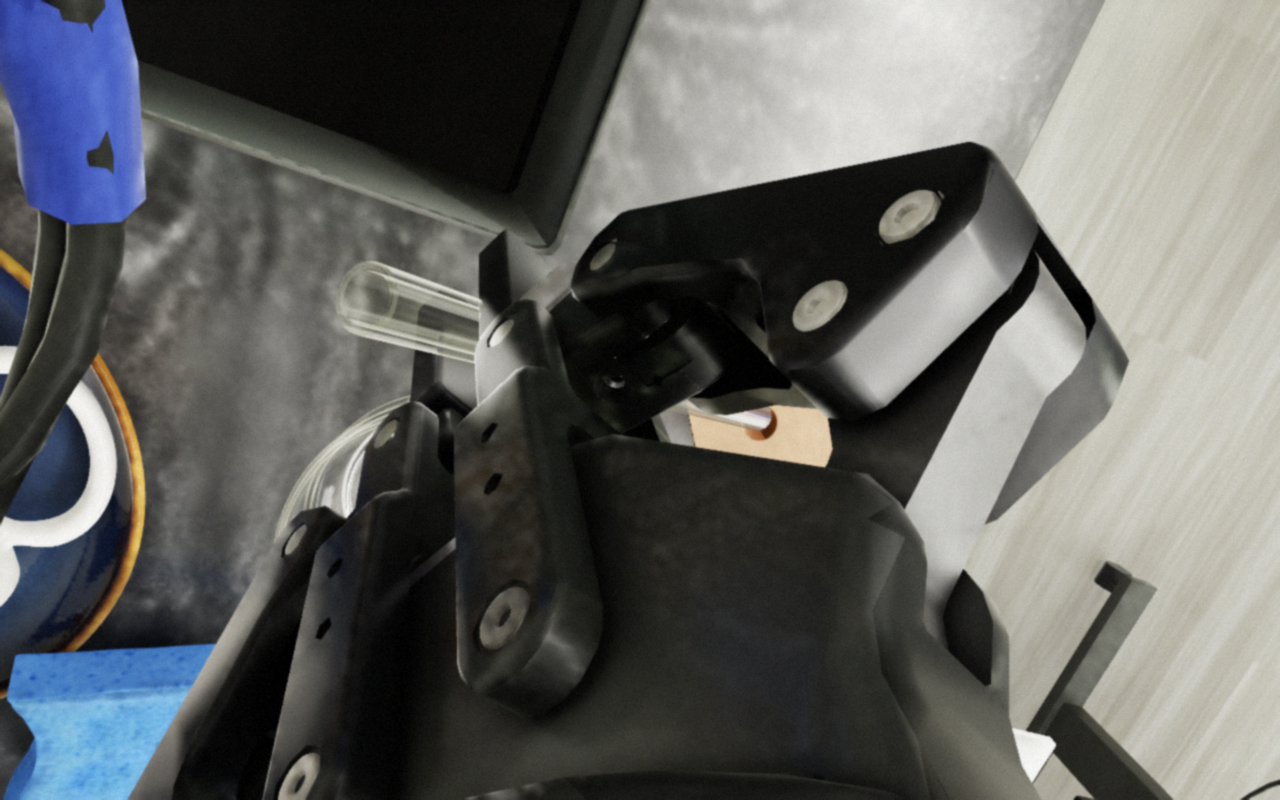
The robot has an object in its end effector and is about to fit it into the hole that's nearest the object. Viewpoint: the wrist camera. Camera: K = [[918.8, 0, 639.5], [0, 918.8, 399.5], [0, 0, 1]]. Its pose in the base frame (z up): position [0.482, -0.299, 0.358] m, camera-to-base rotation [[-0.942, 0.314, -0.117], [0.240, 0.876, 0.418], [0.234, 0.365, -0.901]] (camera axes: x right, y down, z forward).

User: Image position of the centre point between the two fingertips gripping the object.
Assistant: [504, 306]
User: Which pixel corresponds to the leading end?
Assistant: [757, 415]
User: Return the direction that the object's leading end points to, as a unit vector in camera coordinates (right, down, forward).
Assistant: [0.37, 0.09, 0.93]
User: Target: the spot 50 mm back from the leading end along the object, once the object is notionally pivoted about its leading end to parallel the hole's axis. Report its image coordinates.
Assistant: [714, 404]
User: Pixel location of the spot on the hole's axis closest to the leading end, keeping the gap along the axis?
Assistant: [738, 417]
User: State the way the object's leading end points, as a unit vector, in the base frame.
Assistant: [-0.43, 0.56, -0.71]
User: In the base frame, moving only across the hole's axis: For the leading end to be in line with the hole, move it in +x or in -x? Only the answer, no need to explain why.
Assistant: +x
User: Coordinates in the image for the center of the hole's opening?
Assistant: [758, 422]
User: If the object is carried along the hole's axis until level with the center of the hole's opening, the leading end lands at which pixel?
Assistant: [775, 421]
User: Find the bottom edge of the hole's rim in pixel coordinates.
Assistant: [759, 440]
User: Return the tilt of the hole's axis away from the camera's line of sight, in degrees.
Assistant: 14.8 degrees
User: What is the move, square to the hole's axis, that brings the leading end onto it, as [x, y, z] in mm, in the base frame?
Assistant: [5.6, 0.0, -3.4]
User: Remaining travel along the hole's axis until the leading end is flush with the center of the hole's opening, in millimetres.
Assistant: Hard to tell when looking along the axis: about 14 to 50 mm. A look from the side would settle it.
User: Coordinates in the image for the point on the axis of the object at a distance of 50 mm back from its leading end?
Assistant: [714, 403]
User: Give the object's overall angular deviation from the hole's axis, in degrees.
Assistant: 0.4 degrees
